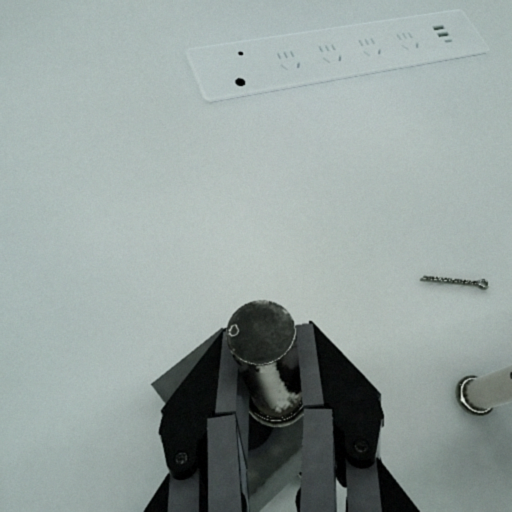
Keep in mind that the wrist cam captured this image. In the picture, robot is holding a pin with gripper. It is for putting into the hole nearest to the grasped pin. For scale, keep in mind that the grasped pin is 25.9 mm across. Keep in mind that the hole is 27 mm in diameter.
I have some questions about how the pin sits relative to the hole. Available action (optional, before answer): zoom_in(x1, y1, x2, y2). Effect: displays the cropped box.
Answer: zoom_in(180, 210, 420, 450)
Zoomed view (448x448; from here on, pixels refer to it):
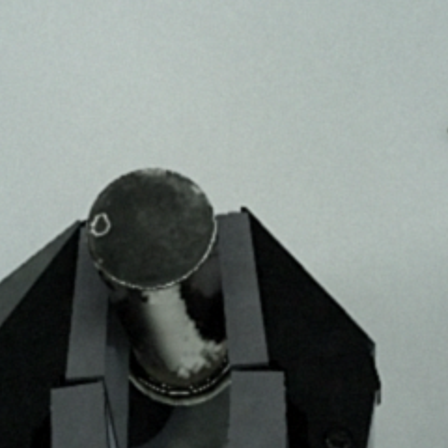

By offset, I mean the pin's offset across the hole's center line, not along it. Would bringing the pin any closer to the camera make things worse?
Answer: Yes

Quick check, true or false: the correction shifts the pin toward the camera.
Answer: False

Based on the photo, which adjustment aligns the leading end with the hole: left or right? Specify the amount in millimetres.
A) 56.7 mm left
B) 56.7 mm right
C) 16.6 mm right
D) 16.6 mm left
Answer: D

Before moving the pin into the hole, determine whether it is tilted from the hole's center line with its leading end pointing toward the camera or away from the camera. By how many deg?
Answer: Away, 4.1°

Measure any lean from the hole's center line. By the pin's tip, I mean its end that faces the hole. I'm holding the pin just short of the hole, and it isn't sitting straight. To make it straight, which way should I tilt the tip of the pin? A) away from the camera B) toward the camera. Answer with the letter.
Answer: B

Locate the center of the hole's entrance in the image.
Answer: x=120, y=391

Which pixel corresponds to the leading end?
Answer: x=181, y=343

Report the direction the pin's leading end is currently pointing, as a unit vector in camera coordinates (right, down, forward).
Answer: [0.11, 0.51, 0.85]

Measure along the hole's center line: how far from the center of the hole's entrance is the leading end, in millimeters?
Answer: 33.4 mm

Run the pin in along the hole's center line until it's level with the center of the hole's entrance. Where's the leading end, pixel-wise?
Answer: x=193, y=390

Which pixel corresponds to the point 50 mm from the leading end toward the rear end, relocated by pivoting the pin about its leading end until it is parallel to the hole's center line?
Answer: x=156, y=239

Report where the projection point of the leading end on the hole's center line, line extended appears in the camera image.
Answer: x=98, y=344
